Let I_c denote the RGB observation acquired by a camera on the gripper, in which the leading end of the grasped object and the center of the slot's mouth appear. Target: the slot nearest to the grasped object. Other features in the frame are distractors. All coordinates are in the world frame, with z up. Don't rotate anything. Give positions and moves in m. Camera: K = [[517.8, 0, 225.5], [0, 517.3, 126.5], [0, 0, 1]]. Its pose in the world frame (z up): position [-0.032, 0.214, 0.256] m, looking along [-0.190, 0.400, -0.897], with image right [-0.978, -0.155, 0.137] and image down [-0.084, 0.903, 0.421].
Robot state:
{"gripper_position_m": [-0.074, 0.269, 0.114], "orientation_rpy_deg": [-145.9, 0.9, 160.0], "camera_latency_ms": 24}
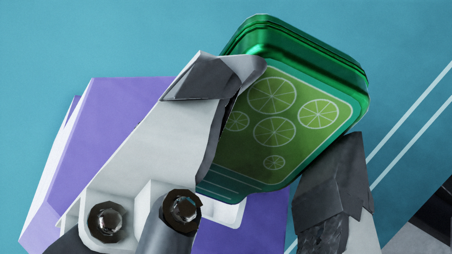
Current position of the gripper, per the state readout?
[-0.074, 0.269, 0.114]

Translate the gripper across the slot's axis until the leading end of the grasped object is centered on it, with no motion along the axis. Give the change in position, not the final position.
[0.001, -0.003, -0.003]
